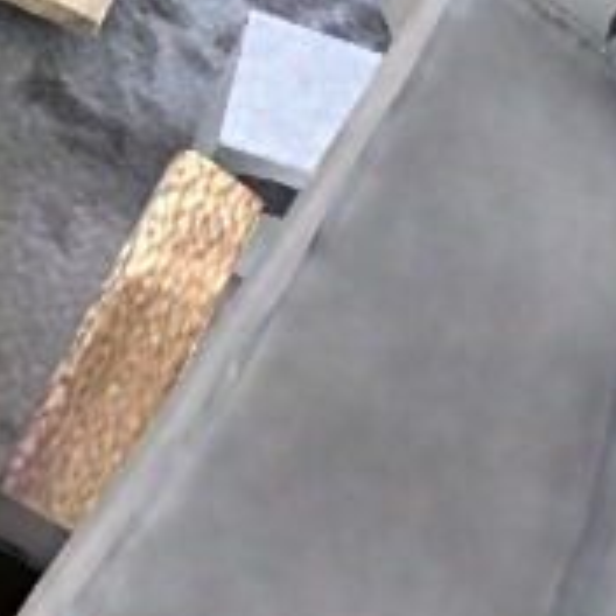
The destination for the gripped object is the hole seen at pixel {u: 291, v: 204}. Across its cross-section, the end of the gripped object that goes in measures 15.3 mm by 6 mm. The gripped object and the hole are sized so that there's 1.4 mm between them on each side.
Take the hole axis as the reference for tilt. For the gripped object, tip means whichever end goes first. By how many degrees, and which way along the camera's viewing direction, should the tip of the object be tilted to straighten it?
6.5° away from the camera
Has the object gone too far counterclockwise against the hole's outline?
No
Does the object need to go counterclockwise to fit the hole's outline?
Yes
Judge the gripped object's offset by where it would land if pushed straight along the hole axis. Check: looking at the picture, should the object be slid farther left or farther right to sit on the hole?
Farther right
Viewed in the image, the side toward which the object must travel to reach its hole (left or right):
Right
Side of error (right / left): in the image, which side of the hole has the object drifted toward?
Left
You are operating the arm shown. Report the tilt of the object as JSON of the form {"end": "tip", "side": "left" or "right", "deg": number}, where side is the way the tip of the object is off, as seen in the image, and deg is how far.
{"end": "tip", "side": "right", "deg": 12.4}
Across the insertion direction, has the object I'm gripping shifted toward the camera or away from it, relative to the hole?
It has shifted toward the camera.
